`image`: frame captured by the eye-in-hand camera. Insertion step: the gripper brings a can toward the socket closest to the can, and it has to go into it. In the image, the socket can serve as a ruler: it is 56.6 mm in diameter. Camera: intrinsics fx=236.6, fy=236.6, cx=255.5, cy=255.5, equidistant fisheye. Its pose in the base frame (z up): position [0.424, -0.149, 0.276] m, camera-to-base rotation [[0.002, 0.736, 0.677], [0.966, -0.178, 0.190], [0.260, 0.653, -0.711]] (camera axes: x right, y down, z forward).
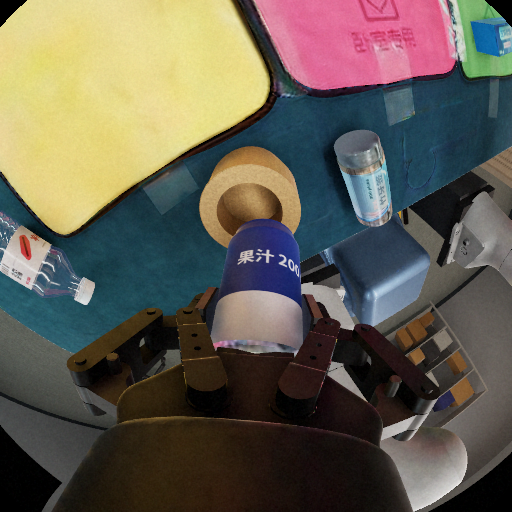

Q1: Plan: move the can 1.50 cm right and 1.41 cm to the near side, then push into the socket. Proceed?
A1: Not yet. That move goes the wrong way. Tilt the can's back end 9 deg to the near side, pivoting on its leading end. Shift the can 1.50 cm left and 1.41 cm to the near side. Then push it straight in.
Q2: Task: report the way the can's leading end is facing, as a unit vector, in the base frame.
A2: [-0.11, 0.33, -0.94]
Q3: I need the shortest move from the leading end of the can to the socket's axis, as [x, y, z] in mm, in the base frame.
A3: [-15.4, -12.7, -5.2]
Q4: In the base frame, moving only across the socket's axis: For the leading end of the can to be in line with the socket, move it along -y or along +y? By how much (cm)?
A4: -y, 1.27 cm
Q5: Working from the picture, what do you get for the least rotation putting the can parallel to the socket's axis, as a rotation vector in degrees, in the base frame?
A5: [-1, -9, -3]
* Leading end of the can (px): (264, 241)
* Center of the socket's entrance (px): (249, 213)
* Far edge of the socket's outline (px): (246, 240)
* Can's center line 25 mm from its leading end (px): (262, 265)
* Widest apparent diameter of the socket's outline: 66 px
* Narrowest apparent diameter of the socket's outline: 57 px
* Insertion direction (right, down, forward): [0.06, -0.63, 0.77]
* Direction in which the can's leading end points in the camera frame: [0.08, -0.75, 0.66]
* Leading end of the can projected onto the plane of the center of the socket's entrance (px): (265, 229)
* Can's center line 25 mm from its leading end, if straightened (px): (263, 261)
